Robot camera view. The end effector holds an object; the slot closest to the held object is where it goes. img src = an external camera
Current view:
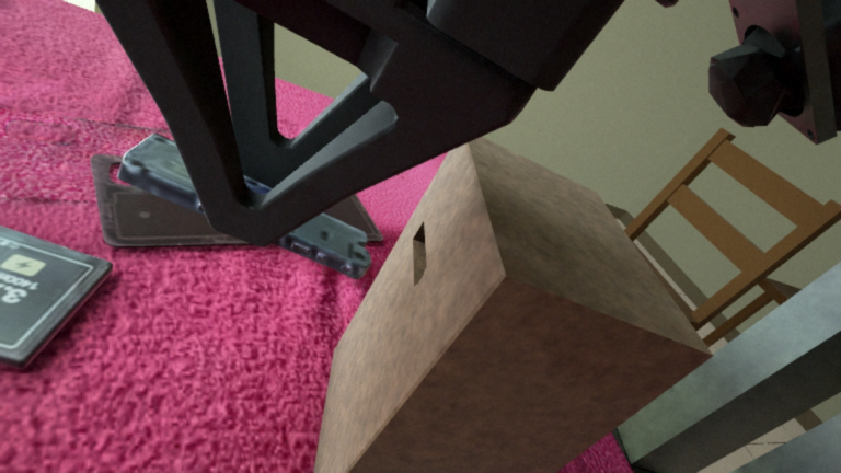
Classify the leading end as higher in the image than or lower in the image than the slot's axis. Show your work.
Leading end at x=368, y=257, slot at x=419, y=253
Gap along the axis ≈ 17.2 mm
Pushed straight in, it lands at x=419, y=275
Its miss has a component of 21.3 px down in the image
Scale that way ≈ 3.11 px/mm
Offset = 21.3 / 3.11 = 6.8 mm
Answer: lower
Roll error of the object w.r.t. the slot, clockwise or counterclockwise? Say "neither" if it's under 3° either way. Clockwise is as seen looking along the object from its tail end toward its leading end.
counterclockwise
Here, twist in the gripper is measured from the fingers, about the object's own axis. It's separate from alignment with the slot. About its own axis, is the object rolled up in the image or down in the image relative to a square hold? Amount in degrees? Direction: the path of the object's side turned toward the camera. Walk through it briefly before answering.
Across its leading end, its midline runs from x=364, y=263 to x=371, y=251
Square in the fingers, that would run from x=364, y=261 to x=371, y=252
So it's rolled about 15° up in the image
Answer: up, 15°
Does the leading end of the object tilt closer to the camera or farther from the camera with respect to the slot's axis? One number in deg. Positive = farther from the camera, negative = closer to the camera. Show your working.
Leading end at x=368, y=257
50 mm back along its center line: x=198, y=181
If it were straight, that would be at x=195, y=195
The difference has a component of 3.1 px closer to the camera
At about 0.84 px/mm, that's 3.1 / 0.84 = 3.7 mm
Its tail end leans asin(3.7 / 50) = 4° that way, so its leading end points farther from the camera
Answer: 4
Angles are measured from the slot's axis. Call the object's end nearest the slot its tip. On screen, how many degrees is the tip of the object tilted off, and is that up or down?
4°, down
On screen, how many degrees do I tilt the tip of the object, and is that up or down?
4°, up
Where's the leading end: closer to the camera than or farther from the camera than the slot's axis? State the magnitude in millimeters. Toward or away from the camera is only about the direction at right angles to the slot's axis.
closer, 8.6 mm
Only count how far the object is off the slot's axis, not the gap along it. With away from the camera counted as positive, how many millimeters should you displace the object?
8.6 mm
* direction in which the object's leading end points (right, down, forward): [0.84, 0.41, 0.35]
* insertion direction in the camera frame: [0.89, 0.35, 0.28]
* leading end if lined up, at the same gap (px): x=371, y=234
